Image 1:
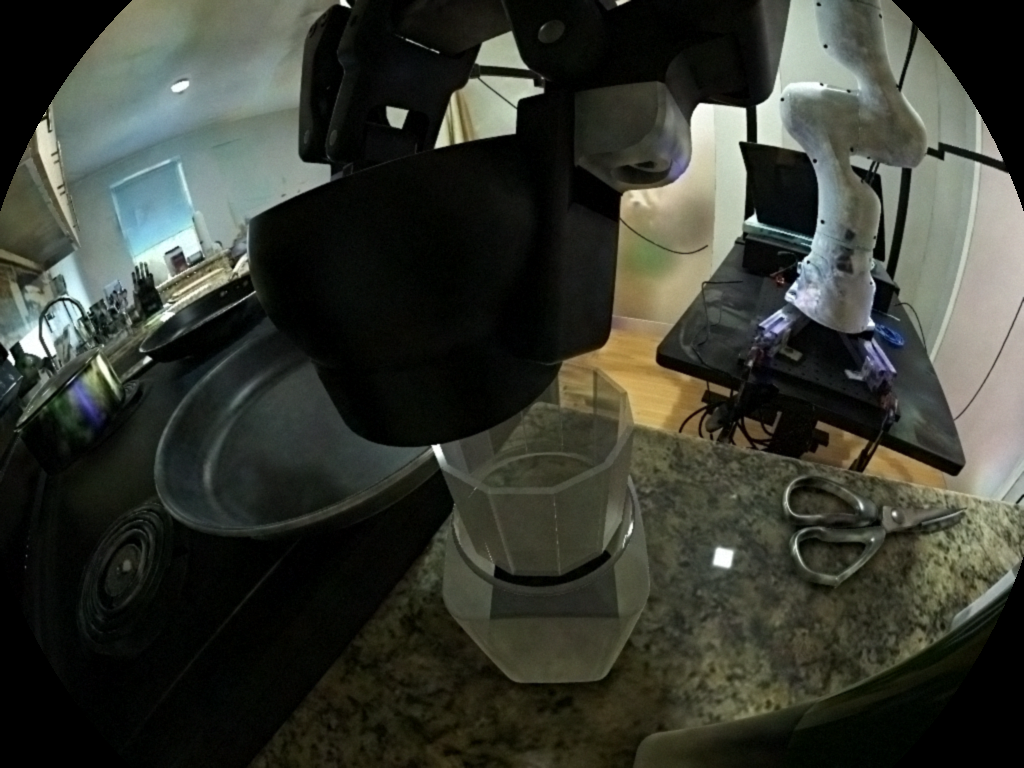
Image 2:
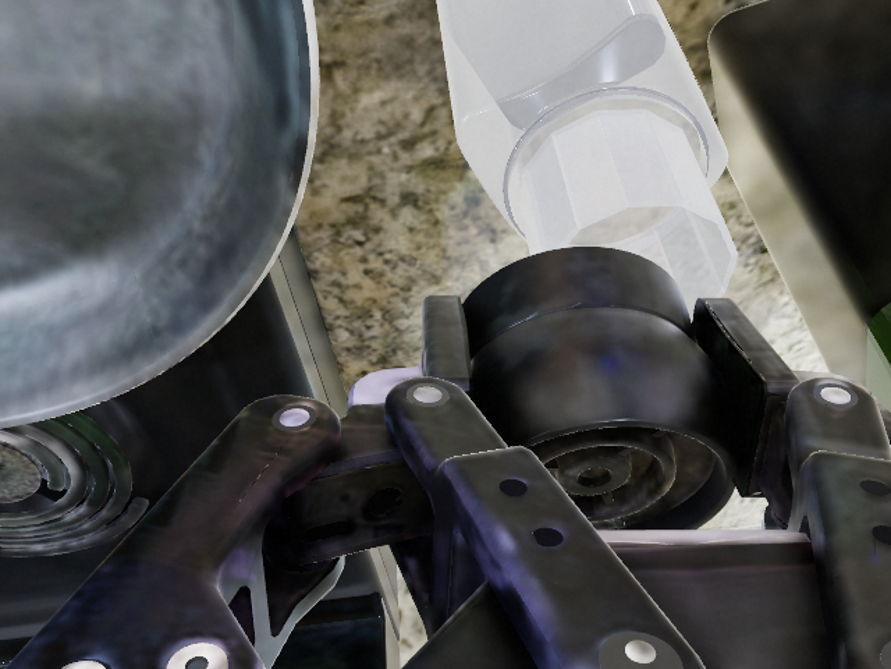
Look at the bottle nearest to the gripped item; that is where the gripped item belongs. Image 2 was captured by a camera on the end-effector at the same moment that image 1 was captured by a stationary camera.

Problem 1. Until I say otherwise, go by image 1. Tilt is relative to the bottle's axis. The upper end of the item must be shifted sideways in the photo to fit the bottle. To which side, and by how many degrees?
Right, 3.0°
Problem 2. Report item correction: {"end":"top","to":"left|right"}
{"end":"top","to":"right"}
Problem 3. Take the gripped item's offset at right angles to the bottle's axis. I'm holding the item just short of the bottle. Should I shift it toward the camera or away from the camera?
I should shift it toward the camera.
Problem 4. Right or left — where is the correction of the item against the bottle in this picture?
Right
